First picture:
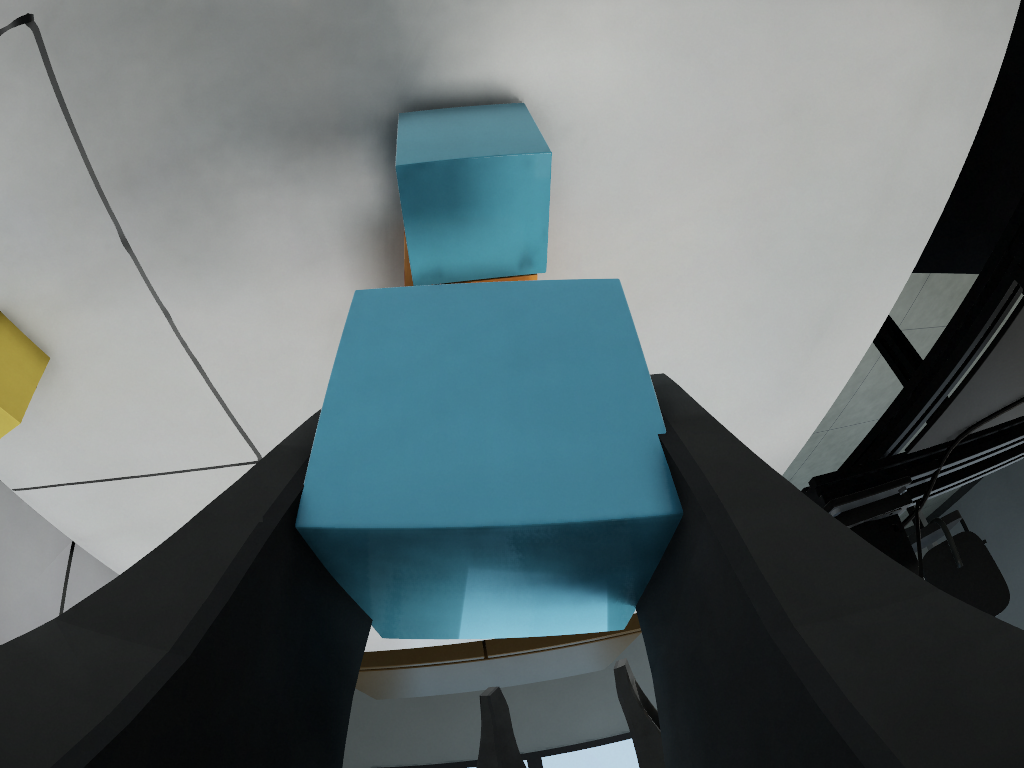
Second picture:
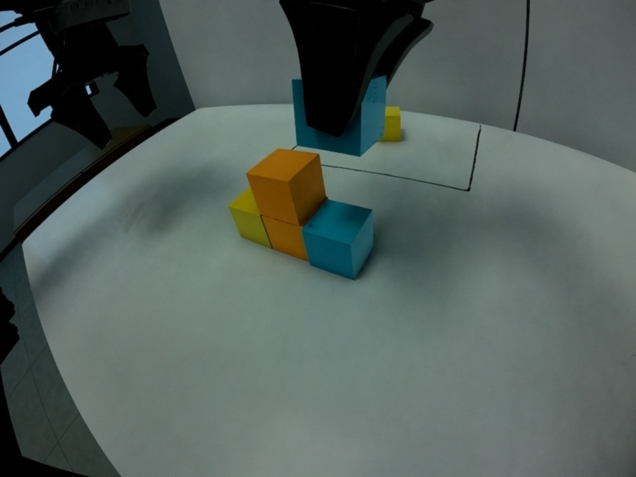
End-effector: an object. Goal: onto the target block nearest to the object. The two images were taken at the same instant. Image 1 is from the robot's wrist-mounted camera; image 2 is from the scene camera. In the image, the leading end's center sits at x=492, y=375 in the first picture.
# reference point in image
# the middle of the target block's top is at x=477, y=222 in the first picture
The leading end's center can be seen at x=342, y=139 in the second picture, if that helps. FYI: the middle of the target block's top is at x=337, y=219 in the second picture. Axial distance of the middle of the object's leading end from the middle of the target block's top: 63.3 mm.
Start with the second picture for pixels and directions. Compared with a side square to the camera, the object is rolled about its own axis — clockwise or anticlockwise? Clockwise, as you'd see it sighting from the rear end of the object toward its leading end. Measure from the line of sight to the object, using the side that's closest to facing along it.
Clockwise
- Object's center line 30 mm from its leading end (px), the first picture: x=495, y=531

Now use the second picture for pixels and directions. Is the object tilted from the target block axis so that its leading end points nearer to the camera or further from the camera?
Nearer

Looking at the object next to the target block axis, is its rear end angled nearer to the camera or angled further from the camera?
Further

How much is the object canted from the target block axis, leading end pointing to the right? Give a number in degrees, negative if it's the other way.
-6.0

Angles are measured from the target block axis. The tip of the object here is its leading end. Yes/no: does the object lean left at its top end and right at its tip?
no

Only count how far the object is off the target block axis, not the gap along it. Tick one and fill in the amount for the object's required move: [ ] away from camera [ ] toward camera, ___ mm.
Away from camera, 1 mm

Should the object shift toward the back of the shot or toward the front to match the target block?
Toward the back
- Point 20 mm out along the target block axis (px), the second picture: x=334, y=197

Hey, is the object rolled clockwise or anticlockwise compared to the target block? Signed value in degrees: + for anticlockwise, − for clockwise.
0.6
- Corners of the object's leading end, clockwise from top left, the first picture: x=354, y=289, x=619, y=277, x=595, y=440, x=399, y=448
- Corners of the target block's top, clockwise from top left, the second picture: x=326, y=198, x=373, y=209, x=350, y=244, x=300, y=230
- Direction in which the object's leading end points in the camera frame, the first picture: [-0.04, -0.73, 0.69]
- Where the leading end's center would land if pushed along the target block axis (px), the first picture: x=460, y=196
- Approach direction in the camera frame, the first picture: [-0.16, -0.75, 0.64]
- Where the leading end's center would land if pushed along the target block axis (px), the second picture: x=350, y=218

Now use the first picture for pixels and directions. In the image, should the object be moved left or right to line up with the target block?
Right

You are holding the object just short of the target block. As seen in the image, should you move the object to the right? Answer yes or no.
Yes
